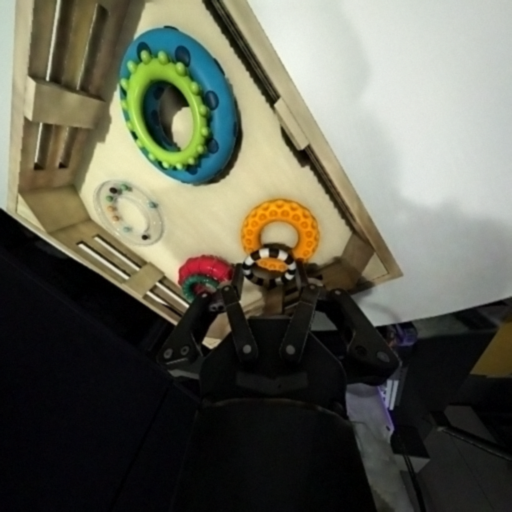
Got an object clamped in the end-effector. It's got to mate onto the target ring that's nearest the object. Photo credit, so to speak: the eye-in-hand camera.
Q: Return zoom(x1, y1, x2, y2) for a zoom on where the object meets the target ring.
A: zoom(190, 180, 340, 330)
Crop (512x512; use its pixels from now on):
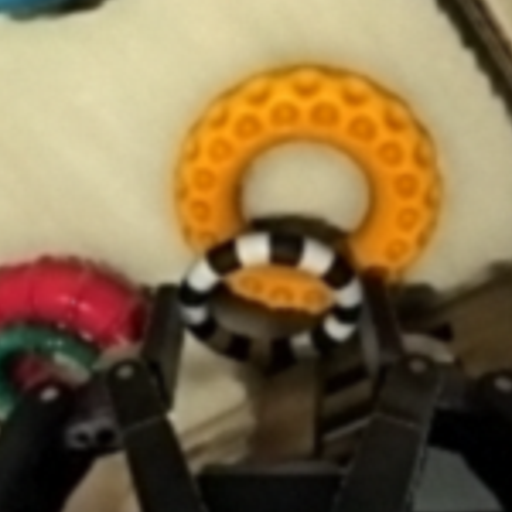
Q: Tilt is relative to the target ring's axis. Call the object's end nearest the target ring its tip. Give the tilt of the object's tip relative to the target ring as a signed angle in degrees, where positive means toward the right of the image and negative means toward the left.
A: -7.2°
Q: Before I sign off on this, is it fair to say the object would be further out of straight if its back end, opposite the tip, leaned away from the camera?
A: Yes
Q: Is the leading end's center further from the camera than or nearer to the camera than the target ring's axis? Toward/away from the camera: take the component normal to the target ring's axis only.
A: Further
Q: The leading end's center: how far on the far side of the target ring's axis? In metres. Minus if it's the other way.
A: 0.0263
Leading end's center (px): (269, 294)
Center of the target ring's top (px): (300, 216)
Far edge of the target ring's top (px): (287, 311)
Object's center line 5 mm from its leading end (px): (269, 305)
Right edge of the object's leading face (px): (355, 297)
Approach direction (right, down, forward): [0.16, -0.54, 0.83]
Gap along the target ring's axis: 0.0081 m
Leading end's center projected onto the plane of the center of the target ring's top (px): (271, 280)
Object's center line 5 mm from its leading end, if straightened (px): (267, 302)
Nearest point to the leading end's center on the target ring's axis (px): (299, 229)
